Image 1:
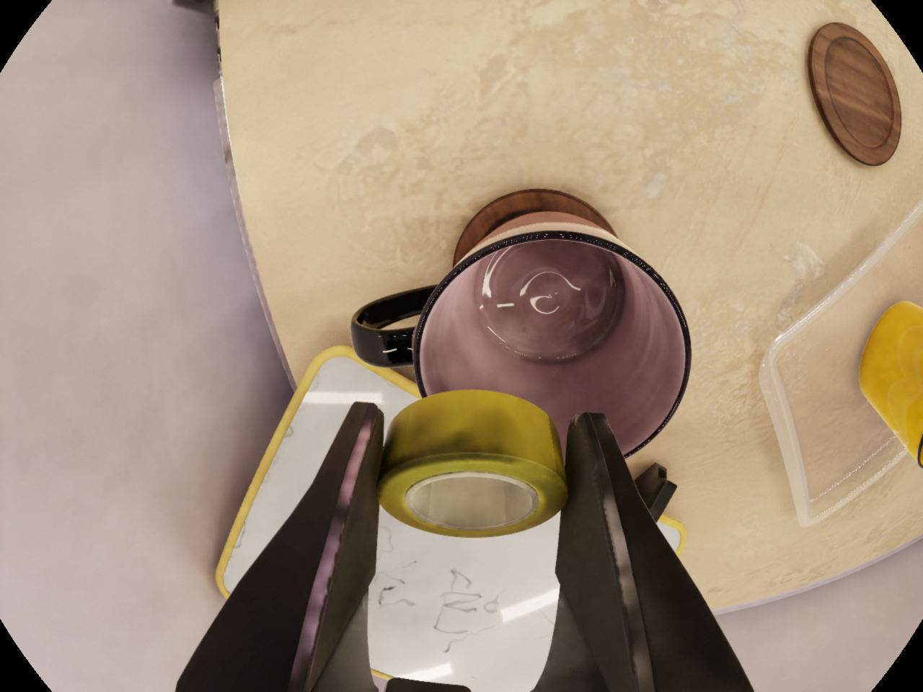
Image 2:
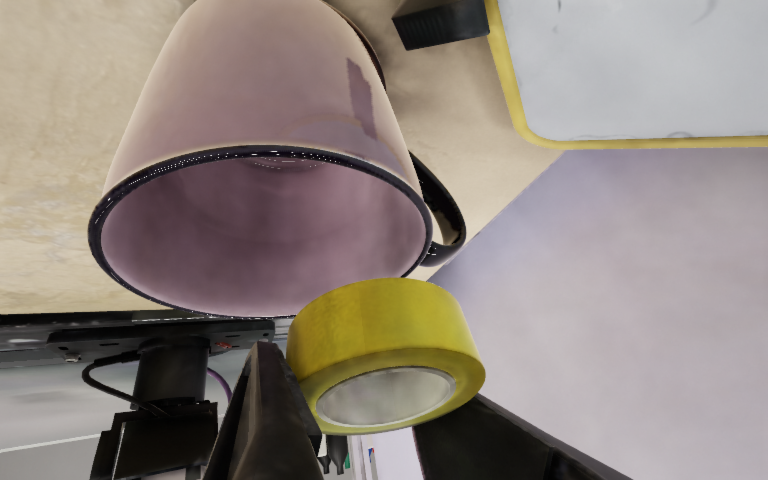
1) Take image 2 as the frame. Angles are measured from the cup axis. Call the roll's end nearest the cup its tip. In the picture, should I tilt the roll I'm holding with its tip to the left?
Yes
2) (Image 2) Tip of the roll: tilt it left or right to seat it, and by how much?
Left by 3°
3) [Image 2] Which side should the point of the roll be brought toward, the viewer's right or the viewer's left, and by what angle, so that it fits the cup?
The viewer's left, 3°
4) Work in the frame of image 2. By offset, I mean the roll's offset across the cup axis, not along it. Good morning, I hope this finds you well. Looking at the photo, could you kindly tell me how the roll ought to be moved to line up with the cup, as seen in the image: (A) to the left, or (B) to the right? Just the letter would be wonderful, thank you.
A
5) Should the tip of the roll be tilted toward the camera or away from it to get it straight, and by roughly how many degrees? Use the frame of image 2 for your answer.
Toward the camera, 15°
